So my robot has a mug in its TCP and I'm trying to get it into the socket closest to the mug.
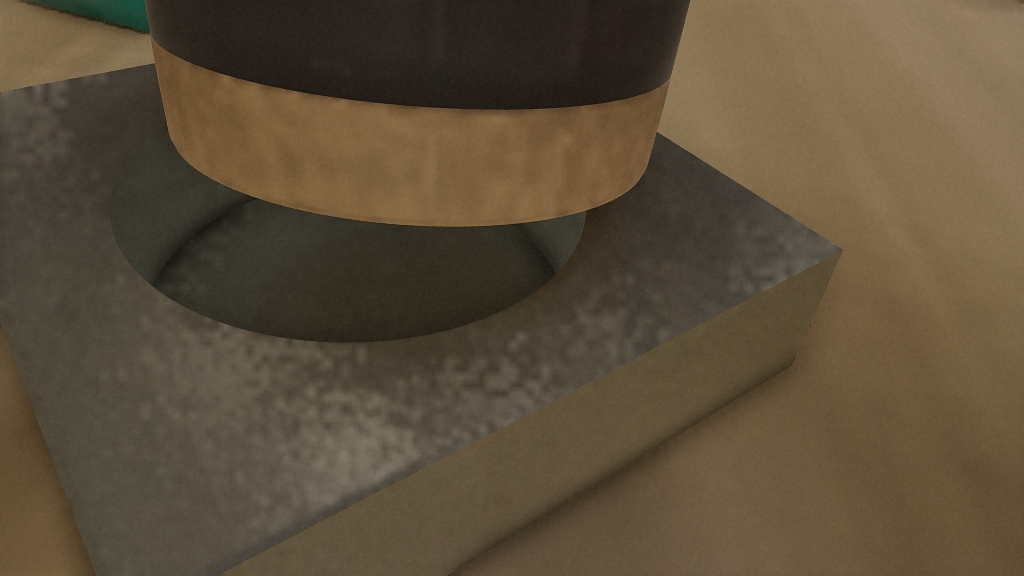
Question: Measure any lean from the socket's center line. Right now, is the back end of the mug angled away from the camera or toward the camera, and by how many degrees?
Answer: Away from the camera, 12 degrees
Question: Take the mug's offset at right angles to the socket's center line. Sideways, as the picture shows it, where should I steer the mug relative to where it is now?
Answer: Further left
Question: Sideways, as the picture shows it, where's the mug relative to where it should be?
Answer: Too far right
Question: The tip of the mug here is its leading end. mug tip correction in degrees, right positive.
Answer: 2
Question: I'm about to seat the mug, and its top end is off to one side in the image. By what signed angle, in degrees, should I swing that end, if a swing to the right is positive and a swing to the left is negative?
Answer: -2°
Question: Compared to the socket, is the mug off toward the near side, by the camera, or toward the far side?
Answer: Toward the near side, 3.9 mm.
